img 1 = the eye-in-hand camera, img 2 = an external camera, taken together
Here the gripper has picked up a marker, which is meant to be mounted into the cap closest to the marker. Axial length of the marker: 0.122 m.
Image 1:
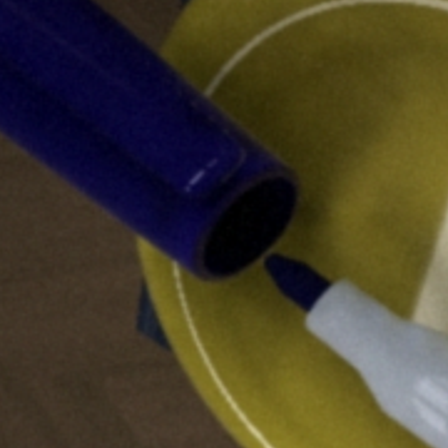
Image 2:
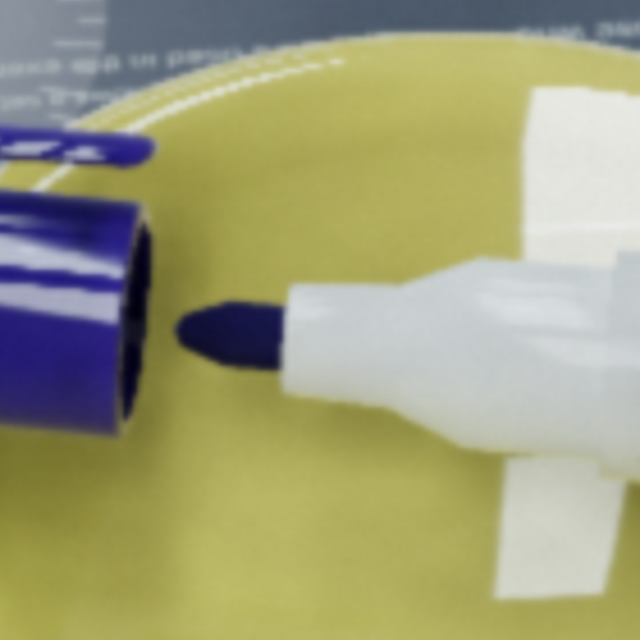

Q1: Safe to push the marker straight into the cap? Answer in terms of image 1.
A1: Yes. It's lined up and straight, so slide it straight in.
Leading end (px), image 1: (265, 256)
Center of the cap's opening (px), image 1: (252, 228)
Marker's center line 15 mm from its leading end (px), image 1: (383, 347)
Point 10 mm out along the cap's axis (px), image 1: (334, 293)
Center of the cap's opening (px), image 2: (135, 321)
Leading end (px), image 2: (173, 329)
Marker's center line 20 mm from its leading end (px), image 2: (479, 353)
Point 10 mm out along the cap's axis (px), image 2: (286, 336)
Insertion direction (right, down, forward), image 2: [-0.99, -0.10, 0.07]
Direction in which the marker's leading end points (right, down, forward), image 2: [-0.99, -0.08, 0.06]
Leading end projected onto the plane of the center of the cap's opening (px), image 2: (132, 325)
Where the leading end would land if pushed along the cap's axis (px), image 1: (242, 238)
